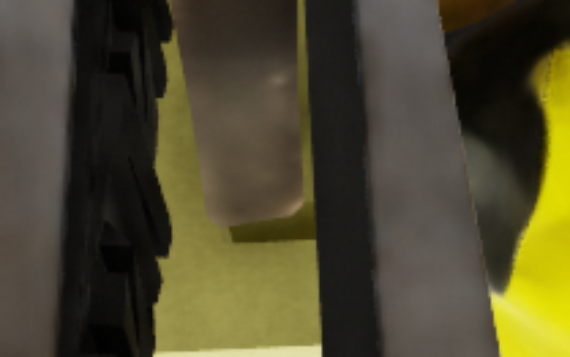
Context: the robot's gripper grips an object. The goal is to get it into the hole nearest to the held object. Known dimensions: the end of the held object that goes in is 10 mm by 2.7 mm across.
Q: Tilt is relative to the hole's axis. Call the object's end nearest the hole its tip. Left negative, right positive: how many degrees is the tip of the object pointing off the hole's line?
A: -4°

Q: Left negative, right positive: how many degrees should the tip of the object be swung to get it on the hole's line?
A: 4°

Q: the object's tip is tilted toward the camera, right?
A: yes

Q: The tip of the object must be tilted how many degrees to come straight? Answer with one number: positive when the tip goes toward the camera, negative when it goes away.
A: -6°

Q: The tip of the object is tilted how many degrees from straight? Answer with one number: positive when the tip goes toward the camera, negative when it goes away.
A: +6°

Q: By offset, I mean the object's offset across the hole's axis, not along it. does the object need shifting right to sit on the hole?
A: yes

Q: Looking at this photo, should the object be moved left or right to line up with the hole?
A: It should be moved right.

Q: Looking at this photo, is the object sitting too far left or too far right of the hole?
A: It's sitting too far left.

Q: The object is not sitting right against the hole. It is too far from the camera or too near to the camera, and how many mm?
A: Too far from the camera, by 1.0 mm.

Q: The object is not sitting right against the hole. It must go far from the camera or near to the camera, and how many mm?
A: Near to the camera, by 1.0 mm.

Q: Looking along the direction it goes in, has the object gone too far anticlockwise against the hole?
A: Yes

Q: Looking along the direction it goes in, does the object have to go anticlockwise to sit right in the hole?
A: No

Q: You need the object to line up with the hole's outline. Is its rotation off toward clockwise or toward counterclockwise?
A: It's off toward counterclockwise.
